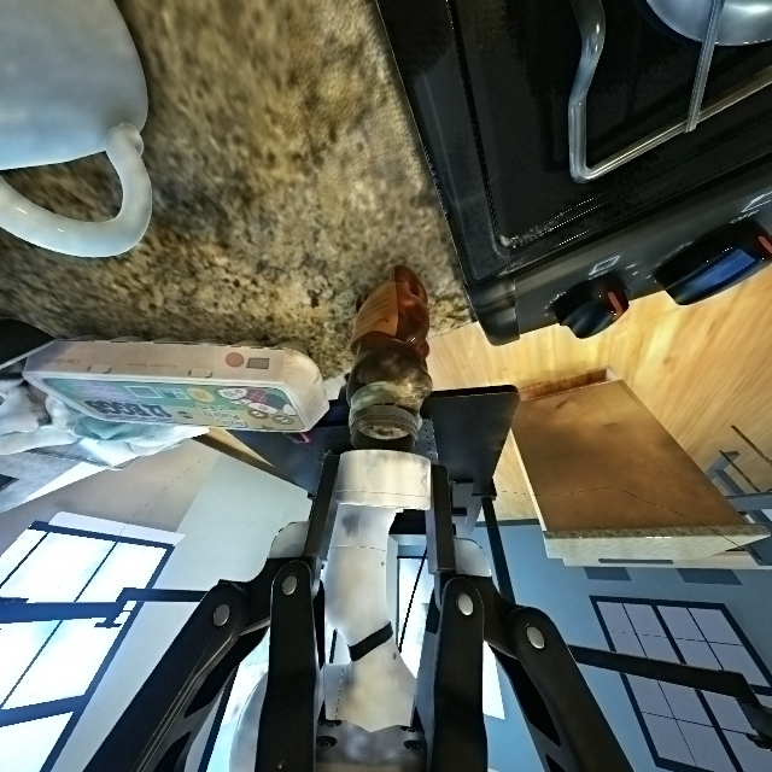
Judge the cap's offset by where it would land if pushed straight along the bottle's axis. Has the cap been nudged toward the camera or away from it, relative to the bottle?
Toward it

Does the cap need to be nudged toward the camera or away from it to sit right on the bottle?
Away from it

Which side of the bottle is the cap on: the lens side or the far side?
the lens side

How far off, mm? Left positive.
-1 mm

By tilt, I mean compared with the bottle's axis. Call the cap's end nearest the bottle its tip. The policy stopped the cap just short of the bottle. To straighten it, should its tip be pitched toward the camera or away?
Its tip should be pitched away from the camera.

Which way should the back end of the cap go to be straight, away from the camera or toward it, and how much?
Toward the camera, 14 degrees.
